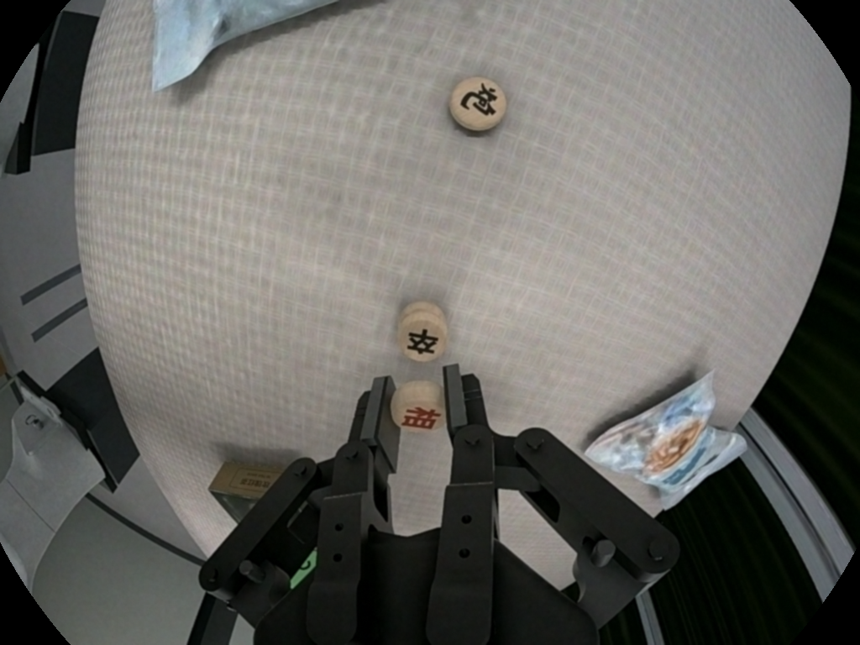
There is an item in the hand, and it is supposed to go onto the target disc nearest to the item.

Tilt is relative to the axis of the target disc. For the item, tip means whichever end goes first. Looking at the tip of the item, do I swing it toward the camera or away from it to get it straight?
Away

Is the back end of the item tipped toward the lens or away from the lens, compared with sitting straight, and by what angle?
Away from the lens, 11°

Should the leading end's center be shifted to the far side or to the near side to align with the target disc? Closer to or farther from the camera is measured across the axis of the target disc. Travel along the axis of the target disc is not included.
near side

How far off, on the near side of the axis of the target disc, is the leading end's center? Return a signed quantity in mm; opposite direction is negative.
-10.7

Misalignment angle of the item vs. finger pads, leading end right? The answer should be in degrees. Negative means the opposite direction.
0

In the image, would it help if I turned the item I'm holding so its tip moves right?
Yes

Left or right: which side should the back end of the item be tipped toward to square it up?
Left
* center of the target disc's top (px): (422, 341)
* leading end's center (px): (420, 397)
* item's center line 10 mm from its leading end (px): (421, 416)
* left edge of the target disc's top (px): (397, 339)
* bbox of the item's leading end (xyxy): [392, 378, 448, 413]
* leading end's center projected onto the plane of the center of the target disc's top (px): (423, 361)
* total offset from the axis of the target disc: 10.8 mm
